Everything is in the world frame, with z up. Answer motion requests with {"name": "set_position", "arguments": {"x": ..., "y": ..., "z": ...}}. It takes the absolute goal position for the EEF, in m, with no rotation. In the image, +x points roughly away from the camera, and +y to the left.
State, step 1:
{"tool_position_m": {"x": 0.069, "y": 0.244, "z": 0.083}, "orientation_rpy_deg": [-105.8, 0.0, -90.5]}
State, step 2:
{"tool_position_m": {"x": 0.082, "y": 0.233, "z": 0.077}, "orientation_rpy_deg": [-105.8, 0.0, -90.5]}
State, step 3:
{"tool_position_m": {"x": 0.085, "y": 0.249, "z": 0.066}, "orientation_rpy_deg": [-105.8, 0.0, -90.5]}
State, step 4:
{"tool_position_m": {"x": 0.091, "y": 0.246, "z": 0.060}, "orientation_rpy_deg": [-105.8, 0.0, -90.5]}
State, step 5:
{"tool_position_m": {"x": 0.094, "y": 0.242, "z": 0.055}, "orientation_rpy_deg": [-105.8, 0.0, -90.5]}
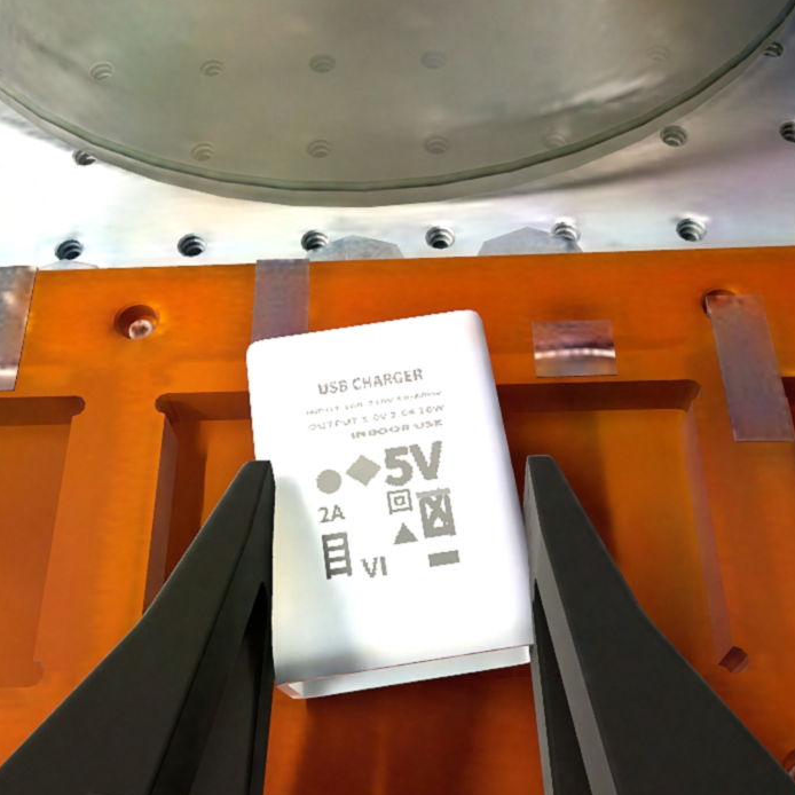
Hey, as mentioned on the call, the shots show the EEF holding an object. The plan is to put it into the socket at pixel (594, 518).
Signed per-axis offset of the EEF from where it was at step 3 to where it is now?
{"x": 0.009, "y": -0.007, "z": -0.011}
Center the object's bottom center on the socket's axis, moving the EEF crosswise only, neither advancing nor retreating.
{"name": "set_position", "arguments": {"x": 0.095, "y": 0.211, "z": 0.055}}
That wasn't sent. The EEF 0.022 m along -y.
{"name": "set_position", "arguments": {"x": 0.094, "y": 0.220, "z": 0.055}}
